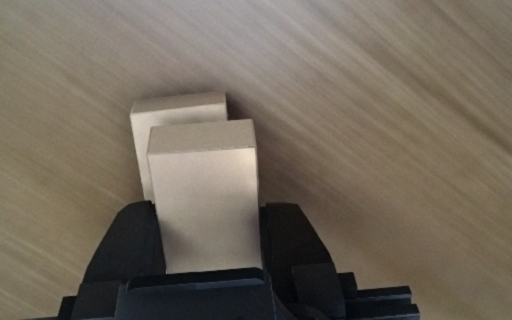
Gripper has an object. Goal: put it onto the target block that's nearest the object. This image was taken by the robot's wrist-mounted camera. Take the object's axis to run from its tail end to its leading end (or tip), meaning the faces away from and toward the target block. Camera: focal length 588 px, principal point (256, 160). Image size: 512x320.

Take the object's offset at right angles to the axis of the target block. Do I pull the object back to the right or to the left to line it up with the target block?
left

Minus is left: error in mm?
6.5 mm

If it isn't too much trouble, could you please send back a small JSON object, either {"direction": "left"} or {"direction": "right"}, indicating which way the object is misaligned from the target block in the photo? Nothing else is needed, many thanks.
{"direction": "right"}

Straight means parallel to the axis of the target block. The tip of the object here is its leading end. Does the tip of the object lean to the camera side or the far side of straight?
It leans to the camera side, by 10°.
